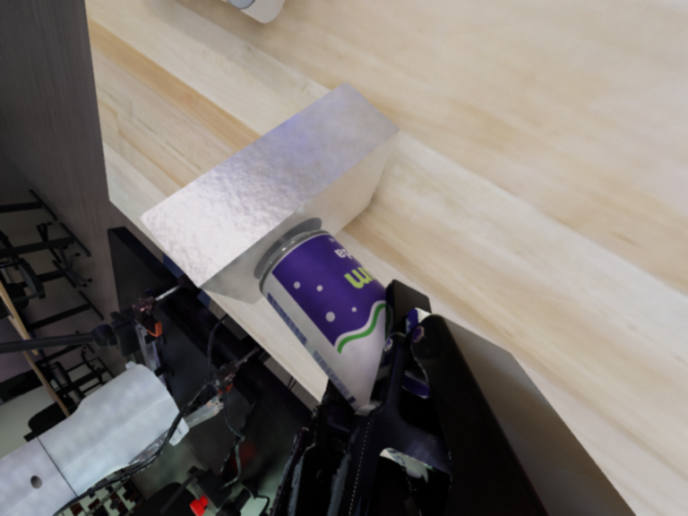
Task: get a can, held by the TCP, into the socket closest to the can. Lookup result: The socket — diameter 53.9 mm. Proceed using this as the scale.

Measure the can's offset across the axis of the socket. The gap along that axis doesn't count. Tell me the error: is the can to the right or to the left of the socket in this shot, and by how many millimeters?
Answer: To the left, 2.5 millimeters
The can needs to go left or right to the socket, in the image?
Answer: Right
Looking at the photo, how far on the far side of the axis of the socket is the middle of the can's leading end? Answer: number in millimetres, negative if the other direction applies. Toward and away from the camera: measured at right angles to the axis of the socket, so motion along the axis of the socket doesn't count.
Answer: -3.7
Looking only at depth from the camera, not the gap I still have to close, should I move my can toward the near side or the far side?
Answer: Toward the far side.
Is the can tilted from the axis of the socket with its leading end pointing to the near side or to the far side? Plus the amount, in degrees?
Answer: Far side, 11 degrees
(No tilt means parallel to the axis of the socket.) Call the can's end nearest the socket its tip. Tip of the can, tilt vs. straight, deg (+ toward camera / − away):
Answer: -11°
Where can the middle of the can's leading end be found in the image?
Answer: x=293, y=258
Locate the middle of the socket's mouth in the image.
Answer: x=290, y=249
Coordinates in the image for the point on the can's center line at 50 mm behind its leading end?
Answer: x=349, y=320
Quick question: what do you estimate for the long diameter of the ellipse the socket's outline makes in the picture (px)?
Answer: 88 px
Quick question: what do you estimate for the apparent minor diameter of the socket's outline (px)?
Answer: 26 px
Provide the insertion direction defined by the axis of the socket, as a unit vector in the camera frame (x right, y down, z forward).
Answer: [-0.69, -0.71, 0.12]
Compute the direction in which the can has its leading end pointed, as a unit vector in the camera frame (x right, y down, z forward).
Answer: [-0.67, -0.67, 0.30]
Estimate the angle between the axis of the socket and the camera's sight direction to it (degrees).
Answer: 73 degrees
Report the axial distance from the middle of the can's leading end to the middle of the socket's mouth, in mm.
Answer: 6.7 mm
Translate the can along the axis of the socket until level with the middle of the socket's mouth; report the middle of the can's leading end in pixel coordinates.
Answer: x=285, y=250
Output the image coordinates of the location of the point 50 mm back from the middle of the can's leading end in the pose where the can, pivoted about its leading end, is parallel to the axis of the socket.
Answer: x=350, y=320
